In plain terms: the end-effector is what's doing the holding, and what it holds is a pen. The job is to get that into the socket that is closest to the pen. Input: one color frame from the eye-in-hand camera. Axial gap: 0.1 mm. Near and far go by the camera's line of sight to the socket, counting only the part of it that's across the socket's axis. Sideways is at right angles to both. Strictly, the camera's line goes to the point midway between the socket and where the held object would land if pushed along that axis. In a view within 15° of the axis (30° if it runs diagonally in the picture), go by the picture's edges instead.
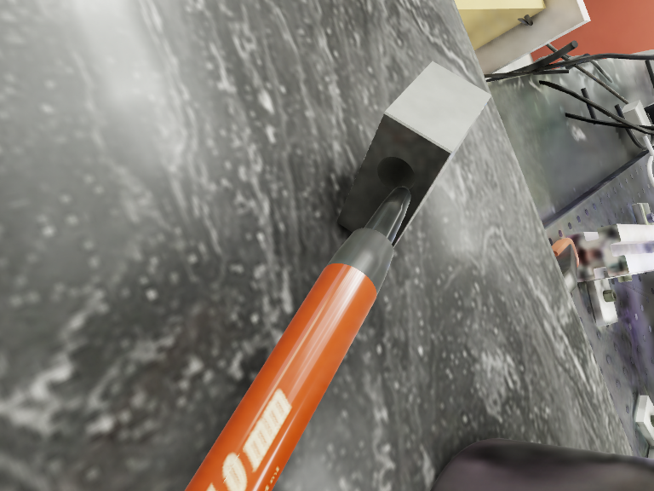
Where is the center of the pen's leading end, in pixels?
(405, 189)
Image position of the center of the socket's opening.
(395, 174)
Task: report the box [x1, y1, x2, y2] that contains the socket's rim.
[377, 156, 414, 191]
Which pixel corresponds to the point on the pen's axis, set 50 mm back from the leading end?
(322, 330)
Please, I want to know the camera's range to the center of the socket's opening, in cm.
14.0 cm
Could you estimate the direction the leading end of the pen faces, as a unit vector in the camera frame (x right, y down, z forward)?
[0.44, -0.66, 0.61]
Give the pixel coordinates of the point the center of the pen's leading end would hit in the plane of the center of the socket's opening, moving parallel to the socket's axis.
(405, 189)
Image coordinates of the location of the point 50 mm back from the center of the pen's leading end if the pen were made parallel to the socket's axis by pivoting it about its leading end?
(310, 318)
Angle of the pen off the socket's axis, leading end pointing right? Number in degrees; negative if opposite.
-4.2
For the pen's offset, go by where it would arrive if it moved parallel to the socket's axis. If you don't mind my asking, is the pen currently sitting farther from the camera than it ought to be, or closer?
farther
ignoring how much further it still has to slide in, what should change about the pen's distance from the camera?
make it closer
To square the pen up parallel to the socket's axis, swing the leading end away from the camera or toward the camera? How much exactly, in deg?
away, 1.2°
